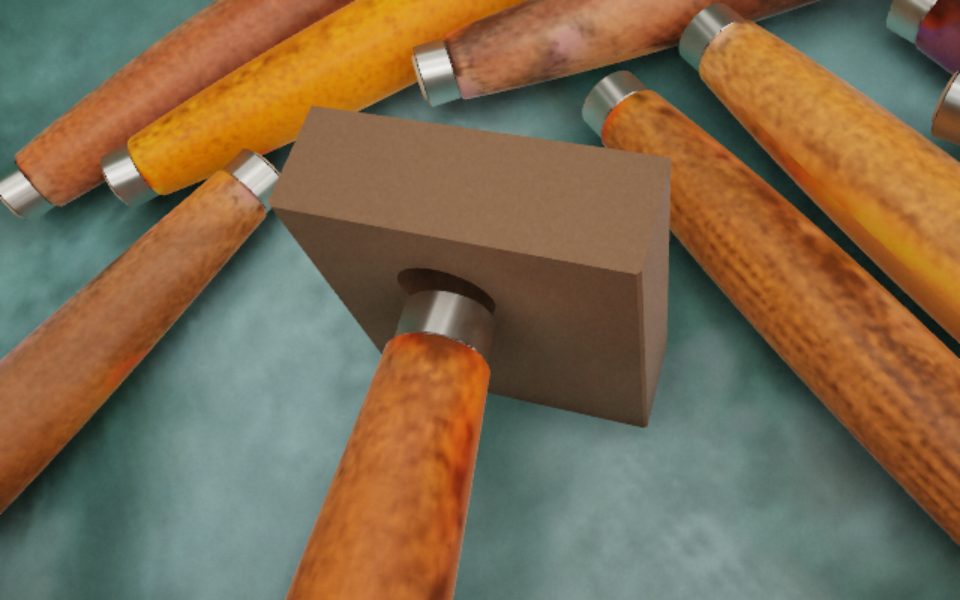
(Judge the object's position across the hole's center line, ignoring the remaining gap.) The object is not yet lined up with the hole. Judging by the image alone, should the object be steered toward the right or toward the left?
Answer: Toward the left

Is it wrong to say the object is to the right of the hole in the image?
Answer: No

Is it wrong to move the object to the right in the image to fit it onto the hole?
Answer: Yes

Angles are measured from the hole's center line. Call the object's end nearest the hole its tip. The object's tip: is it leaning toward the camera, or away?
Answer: away

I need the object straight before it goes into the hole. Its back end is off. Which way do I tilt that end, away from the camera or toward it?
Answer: Away from the camera.

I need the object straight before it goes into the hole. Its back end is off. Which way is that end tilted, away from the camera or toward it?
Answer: Toward the camera.

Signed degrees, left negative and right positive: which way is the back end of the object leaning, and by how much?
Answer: +3°

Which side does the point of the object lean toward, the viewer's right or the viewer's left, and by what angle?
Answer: The viewer's left, 3°
